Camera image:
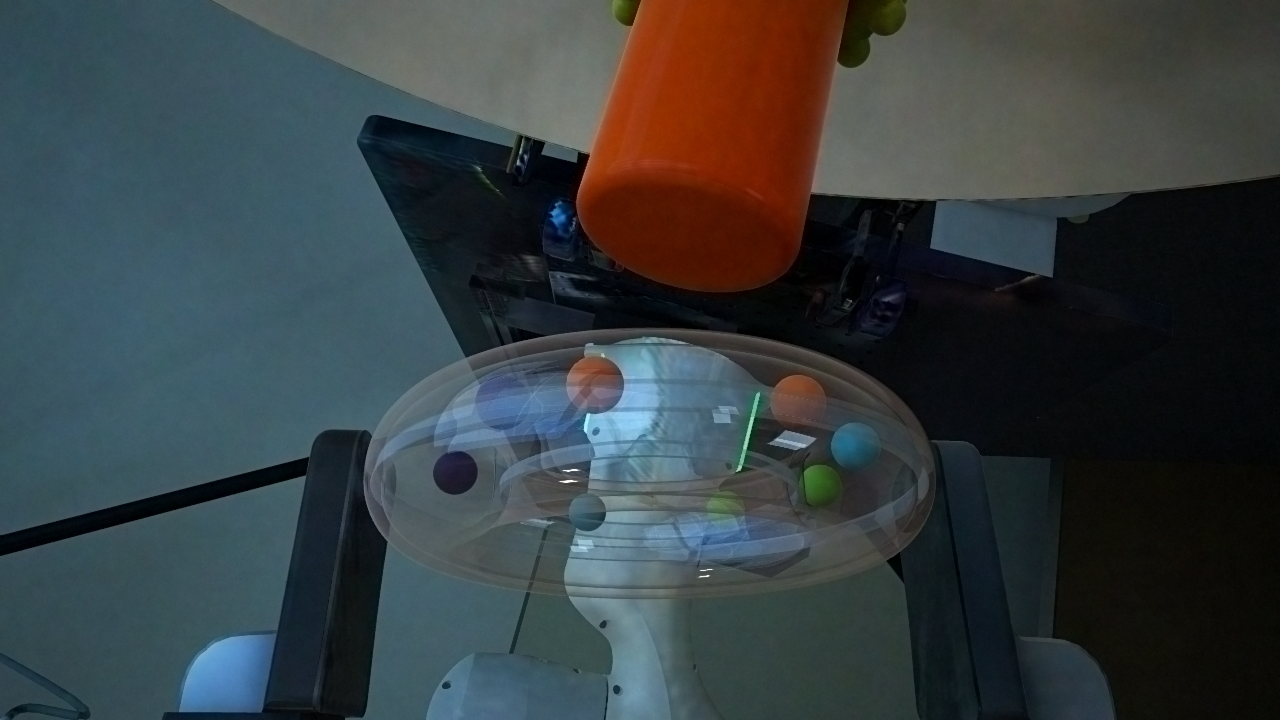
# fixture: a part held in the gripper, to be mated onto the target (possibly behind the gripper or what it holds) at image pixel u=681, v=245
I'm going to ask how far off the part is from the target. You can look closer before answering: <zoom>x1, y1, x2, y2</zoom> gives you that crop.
<zoom>360, 20, 1040, 700</zoom>
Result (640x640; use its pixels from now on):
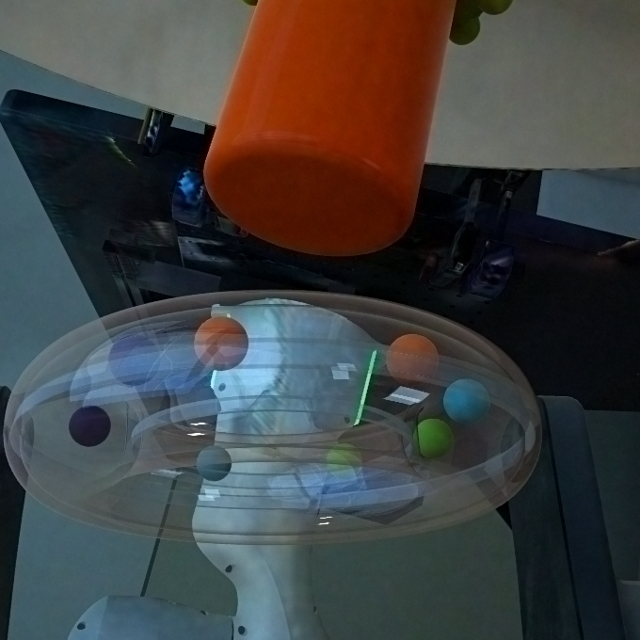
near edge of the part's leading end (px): (293, 279)
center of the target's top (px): (302, 211)
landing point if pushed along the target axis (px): (315, 213)
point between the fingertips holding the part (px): (272, 346)
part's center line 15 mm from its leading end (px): (271, 470)
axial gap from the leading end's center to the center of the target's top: 33.5 mm
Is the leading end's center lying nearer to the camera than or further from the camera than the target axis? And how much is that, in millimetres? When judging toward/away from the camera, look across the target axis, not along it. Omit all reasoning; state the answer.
0.5 mm nearer
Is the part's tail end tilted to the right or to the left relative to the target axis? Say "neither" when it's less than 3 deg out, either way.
right
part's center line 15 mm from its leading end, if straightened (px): (249, 469)
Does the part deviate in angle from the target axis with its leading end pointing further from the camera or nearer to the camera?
further
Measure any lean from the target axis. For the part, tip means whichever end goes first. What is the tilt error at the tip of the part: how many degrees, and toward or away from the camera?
6° away from the camera
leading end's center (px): (271, 382)
